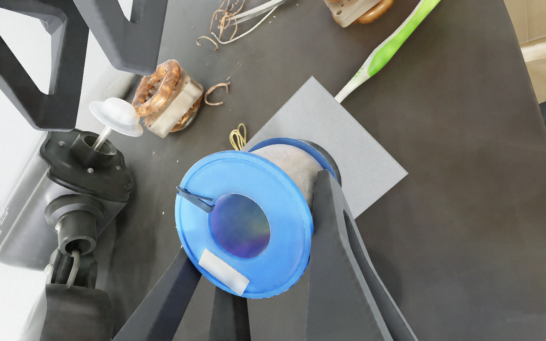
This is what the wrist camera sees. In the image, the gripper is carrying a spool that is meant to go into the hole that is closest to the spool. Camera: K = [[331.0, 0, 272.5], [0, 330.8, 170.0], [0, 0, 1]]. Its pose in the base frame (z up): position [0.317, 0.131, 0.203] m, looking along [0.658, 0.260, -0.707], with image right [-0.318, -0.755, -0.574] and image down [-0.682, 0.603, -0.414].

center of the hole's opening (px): (295, 184)
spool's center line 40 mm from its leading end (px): (239, 226)
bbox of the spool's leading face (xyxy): [236, 136, 340, 243]
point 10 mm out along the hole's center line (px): (291, 187)
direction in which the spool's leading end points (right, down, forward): [0.39, -0.22, 0.89]

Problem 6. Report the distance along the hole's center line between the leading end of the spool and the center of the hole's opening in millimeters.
Hard to tell when looking along the axis: roughly 34 to 53 mm. A look from the side would settle it.
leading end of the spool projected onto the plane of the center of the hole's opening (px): (300, 180)
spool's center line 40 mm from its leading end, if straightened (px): (257, 212)

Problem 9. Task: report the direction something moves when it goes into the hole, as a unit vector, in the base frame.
[0.62, 0.00, -0.78]

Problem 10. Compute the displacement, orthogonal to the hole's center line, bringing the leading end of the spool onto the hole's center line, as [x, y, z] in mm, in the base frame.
[0.0, 3.6, 0.0]

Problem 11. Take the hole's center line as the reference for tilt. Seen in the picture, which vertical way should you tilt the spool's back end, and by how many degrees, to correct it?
Up, 7°

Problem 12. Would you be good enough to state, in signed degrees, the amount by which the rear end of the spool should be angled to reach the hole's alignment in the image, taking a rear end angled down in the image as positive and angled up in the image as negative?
-7°

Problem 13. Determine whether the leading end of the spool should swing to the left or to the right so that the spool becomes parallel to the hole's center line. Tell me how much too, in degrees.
left, 9°

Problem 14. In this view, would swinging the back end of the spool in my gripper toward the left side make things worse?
Yes

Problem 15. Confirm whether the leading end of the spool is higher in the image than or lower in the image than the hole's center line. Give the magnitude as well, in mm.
higher, 2 mm

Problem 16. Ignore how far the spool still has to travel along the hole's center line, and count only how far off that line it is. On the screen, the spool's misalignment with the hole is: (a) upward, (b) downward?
(a) upward
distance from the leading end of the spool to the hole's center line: 4 mm
